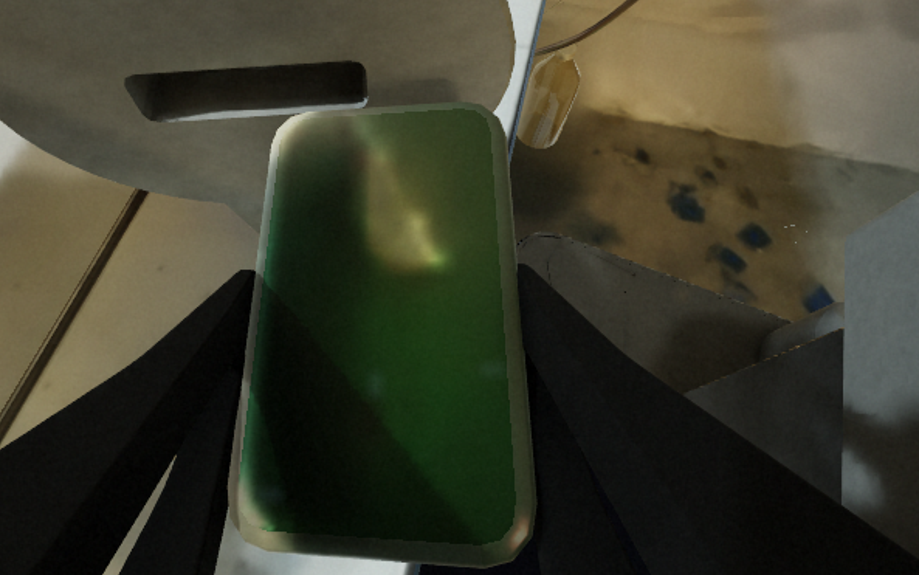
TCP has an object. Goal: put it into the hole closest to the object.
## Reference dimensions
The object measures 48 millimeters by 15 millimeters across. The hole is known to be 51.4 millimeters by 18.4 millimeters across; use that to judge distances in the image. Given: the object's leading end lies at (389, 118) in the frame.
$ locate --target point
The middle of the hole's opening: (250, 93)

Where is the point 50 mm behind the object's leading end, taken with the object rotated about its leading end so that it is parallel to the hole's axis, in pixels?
(411, 369)
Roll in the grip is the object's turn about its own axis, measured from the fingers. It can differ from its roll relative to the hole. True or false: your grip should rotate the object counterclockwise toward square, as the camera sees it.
False
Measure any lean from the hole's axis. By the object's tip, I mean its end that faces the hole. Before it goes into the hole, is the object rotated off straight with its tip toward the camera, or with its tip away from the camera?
It's rotated with its tip toward the camera.
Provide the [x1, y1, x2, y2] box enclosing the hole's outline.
[117, 59, 368, 123]
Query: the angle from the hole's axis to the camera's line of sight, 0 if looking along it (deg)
55°
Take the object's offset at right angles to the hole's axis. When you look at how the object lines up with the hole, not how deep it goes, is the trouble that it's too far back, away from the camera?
No
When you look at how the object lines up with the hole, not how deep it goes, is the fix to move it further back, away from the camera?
Yes
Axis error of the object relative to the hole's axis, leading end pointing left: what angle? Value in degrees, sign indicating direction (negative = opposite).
-5
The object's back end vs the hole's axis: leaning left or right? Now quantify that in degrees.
Left, 5°
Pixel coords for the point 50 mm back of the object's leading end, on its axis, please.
(383, 373)
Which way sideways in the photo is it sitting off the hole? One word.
right
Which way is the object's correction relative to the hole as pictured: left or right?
Left
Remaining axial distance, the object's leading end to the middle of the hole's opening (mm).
8.6 mm
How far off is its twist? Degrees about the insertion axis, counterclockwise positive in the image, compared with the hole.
+10
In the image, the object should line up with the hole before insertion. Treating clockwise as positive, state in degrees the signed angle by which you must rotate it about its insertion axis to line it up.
+10°
